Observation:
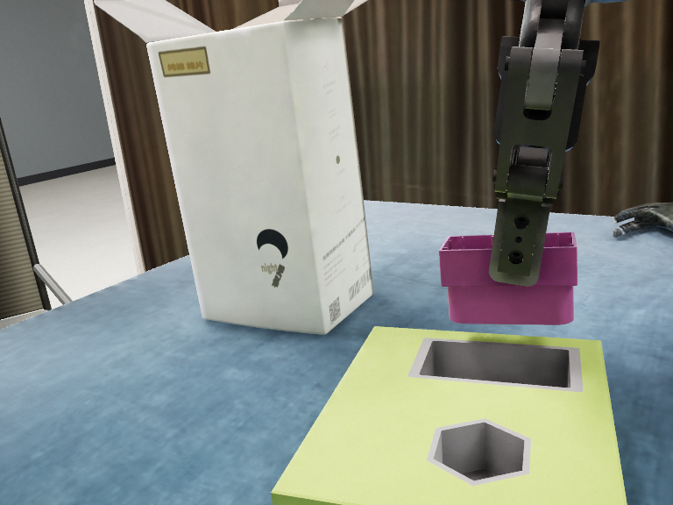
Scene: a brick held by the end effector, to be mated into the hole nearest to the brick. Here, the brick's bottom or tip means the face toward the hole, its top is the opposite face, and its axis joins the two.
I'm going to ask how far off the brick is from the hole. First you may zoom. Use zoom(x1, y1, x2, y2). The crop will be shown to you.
zoom(340, 130, 670, 460)
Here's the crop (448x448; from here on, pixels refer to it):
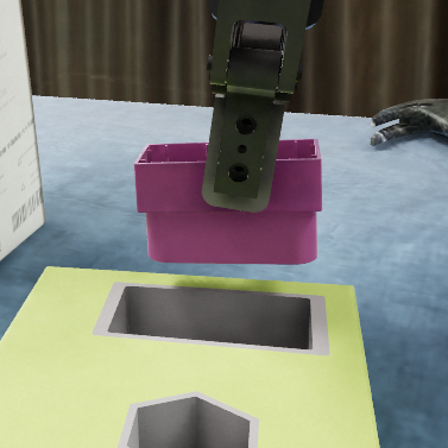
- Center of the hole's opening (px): (210, 314)
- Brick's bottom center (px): (231, 250)
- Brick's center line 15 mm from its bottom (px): (229, 211)
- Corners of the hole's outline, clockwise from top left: (125, 285), (310, 298), (312, 350), (106, 332)
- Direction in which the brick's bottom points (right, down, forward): [0.11, 0.97, 0.23]
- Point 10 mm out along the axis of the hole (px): (210, 289)
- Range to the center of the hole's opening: 31.3 cm
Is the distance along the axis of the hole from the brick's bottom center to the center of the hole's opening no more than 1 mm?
No
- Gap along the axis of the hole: 18 mm
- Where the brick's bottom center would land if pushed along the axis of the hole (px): (231, 295)
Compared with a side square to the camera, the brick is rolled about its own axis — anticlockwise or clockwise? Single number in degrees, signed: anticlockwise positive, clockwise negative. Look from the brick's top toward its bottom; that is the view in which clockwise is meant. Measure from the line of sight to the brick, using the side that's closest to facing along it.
-4
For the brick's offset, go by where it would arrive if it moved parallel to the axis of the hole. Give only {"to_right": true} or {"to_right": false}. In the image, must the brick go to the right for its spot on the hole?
{"to_right": false}
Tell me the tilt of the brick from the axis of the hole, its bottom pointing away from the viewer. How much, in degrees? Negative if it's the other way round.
-4
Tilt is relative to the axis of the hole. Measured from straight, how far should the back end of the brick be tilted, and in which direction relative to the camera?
4°, toward the camera
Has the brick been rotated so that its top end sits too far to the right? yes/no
no
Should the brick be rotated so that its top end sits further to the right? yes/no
yes
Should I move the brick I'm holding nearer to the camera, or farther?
I should move it nearer.
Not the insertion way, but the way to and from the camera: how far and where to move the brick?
16 mm closer to the camera
